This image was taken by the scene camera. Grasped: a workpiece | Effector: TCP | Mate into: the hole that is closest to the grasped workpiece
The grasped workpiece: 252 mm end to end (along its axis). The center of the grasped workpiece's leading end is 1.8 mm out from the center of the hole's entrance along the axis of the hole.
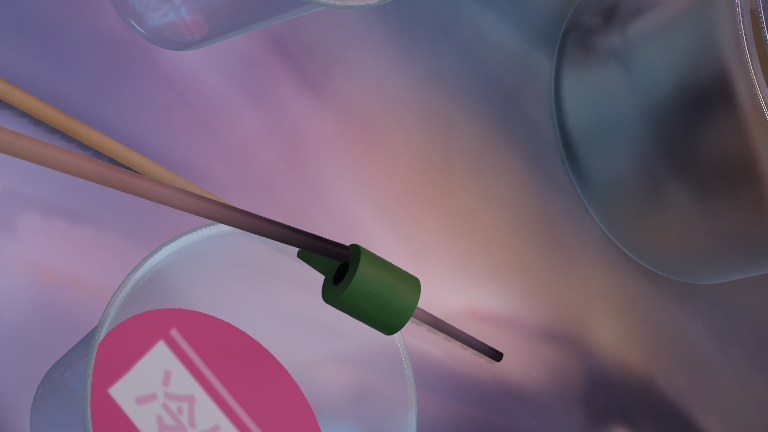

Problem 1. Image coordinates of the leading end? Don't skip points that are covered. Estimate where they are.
(344, 253)
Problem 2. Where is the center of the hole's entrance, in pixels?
(340, 273)
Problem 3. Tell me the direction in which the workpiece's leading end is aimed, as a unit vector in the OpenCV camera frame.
[0.76, 0.28, 0.58]
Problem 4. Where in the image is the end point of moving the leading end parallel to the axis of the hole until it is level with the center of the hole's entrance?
(350, 256)
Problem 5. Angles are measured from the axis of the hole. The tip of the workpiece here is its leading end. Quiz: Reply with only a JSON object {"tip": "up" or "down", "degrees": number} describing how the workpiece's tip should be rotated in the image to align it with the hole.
{"tip": "down", "degrees": 9}
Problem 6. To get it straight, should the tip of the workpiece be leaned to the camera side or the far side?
Lean it 12° to the camera side.
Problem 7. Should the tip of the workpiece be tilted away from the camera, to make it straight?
No
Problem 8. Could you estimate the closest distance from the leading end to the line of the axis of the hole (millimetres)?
4.8 mm
